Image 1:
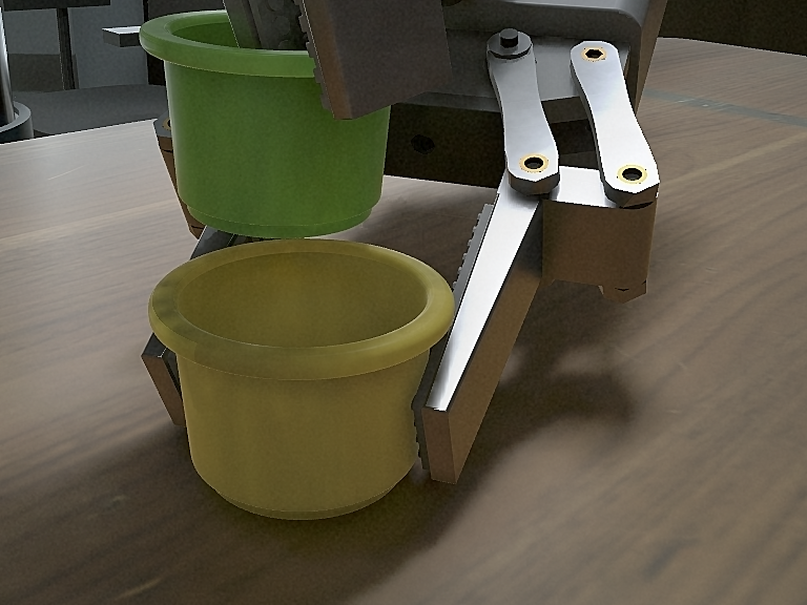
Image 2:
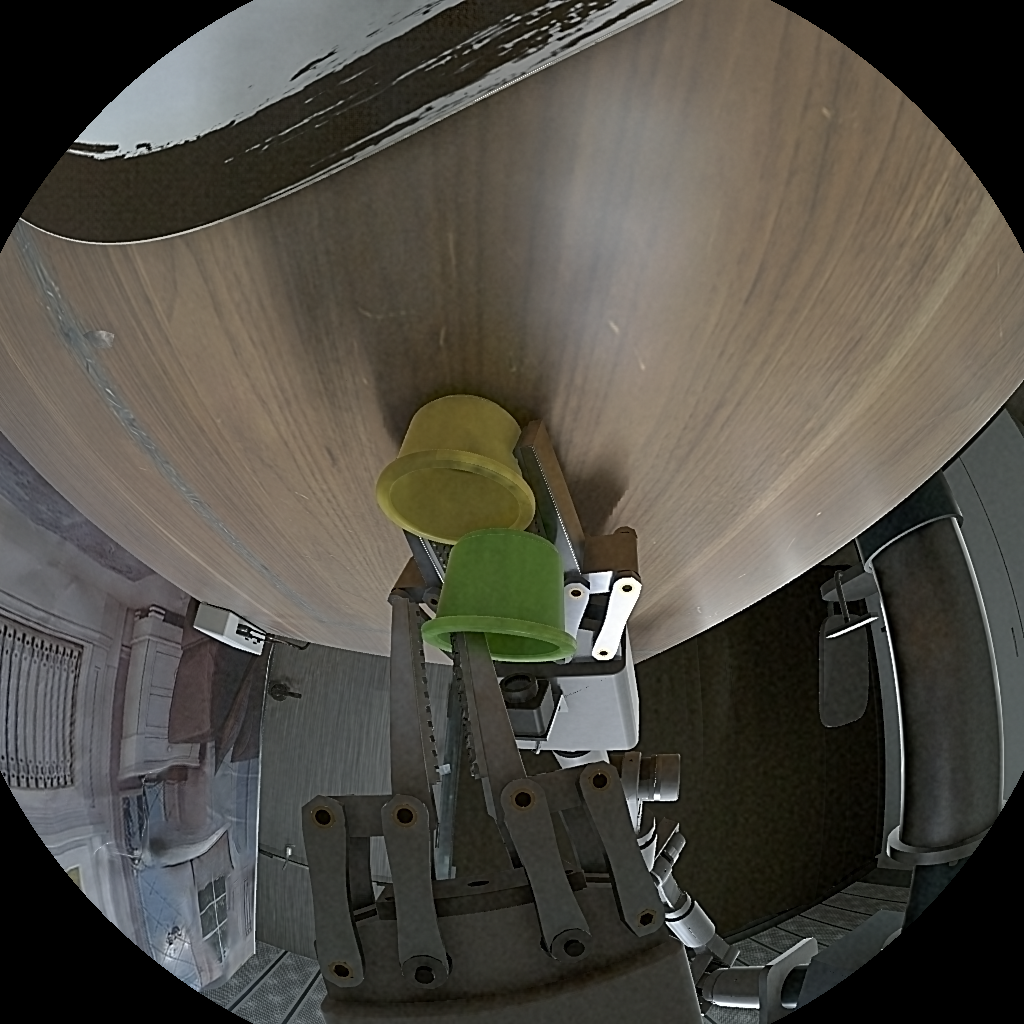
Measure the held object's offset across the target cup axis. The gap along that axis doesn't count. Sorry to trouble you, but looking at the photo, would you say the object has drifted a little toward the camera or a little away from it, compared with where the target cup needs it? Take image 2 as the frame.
away
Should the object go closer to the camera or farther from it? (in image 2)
Closer
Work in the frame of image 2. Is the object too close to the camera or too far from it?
Too far
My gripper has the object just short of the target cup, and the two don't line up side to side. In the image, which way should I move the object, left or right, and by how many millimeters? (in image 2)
Left, 20 mm
